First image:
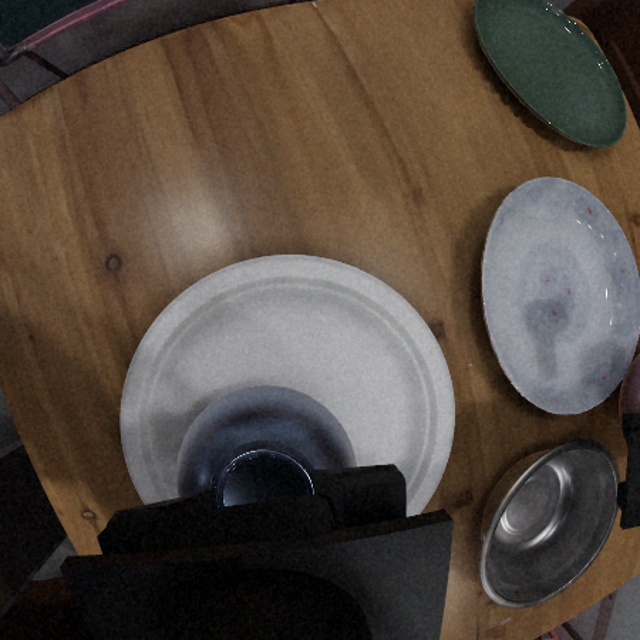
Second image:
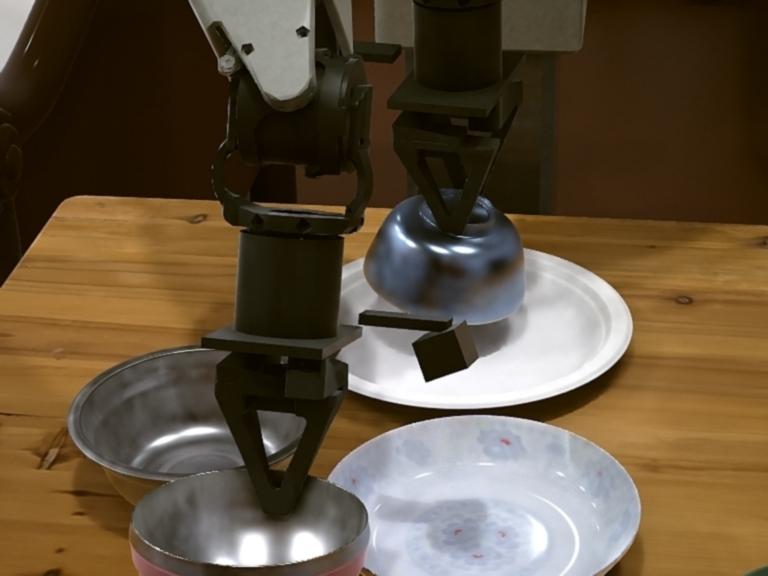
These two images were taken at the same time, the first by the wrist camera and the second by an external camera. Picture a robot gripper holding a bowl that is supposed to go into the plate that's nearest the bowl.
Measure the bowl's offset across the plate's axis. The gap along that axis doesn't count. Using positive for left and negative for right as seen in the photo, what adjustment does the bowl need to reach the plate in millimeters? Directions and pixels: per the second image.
-11.7 mm
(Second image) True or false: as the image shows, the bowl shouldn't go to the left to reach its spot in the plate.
True
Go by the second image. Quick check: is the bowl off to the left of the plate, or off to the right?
It's off to the left.
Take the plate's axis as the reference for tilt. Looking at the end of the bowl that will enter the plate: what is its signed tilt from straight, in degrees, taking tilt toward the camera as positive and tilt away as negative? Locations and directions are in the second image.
-3°
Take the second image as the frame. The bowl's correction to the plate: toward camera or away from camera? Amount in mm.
Toward camera, 24.6 mm.
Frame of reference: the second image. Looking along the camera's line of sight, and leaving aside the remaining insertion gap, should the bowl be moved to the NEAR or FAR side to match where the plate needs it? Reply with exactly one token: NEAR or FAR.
NEAR
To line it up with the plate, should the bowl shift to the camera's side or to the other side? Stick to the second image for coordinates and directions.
the camera's side
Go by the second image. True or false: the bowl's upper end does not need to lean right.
true
